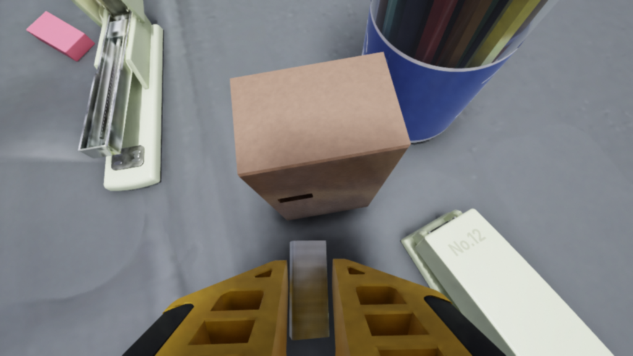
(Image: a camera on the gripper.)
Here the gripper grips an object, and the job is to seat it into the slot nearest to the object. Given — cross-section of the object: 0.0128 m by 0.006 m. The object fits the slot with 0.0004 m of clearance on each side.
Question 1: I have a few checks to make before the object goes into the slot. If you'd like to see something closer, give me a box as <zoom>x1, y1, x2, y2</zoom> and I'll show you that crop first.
<zoom>200, 116, 440, 356</zoom>
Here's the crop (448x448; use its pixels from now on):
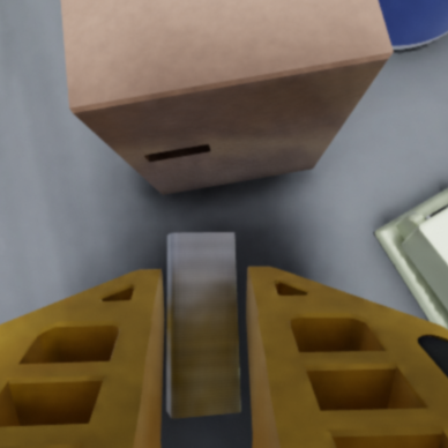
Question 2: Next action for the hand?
Tilt the object's rear end 8° right, pivoting on its leading end. Turn it 17° counterclockwise, as seen from its rear end. Move the object 2.2 mm left. Then push it straight in.
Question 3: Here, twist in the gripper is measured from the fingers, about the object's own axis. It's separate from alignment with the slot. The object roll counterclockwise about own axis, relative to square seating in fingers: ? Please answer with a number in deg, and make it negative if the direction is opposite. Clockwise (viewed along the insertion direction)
-12
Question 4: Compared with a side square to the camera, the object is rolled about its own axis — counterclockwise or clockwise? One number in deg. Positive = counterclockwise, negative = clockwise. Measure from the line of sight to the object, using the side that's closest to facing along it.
-12
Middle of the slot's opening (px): (178, 153)
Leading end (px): (201, 233)
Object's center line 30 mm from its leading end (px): (203, 402)
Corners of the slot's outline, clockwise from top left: (143, 155), (208, 144), (210, 151), (149, 162)
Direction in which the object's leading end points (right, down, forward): [-0.03, -0.95, 0.30]
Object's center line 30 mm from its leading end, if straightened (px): (226, 399)
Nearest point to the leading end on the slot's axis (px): (190, 235)
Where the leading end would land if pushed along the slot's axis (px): (188, 152)
